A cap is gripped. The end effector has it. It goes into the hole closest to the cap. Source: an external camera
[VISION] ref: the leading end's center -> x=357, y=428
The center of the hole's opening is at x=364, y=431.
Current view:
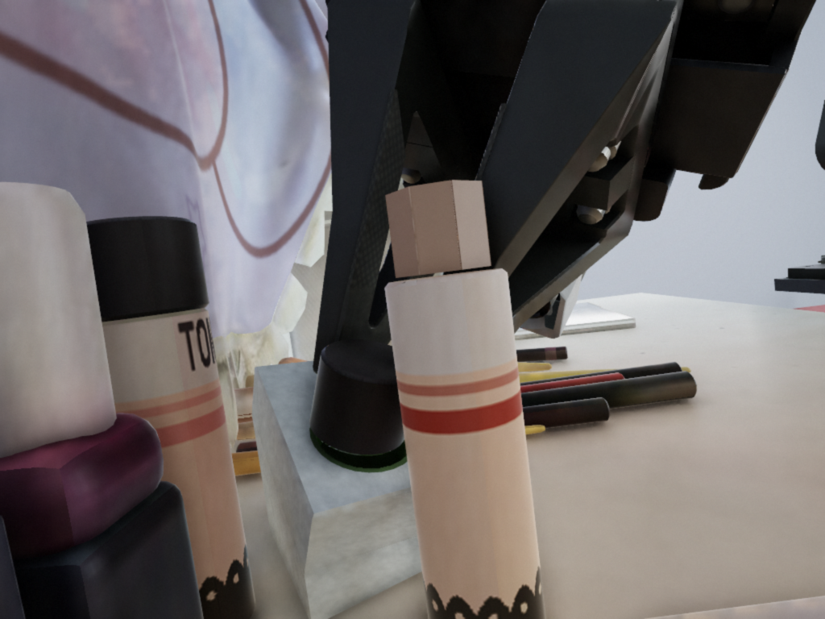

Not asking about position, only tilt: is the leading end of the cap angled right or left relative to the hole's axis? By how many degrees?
Left, 1°
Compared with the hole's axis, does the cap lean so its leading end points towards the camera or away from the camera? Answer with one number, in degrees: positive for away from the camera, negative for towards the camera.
-8
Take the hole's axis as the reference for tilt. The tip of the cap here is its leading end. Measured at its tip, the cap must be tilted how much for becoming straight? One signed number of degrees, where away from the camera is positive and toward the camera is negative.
+8°
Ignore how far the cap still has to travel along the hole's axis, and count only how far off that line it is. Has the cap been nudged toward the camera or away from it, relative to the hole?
Toward it
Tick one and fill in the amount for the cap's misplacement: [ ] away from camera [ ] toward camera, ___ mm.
Toward camera, 1.6 mm
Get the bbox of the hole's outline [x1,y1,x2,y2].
[315, 401, 412, 468]
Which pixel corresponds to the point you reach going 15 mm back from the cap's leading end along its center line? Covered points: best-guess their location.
x=371, y=362
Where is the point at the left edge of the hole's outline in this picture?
x=315, y=423
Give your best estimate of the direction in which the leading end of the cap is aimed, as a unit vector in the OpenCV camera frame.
[-0.21, 0.94, 0.27]
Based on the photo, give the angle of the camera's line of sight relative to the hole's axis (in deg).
50°
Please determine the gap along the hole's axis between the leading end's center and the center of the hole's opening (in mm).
1.8 mm
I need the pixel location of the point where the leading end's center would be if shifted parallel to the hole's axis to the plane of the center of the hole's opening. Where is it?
x=356, y=435
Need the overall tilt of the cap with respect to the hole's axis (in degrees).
8°
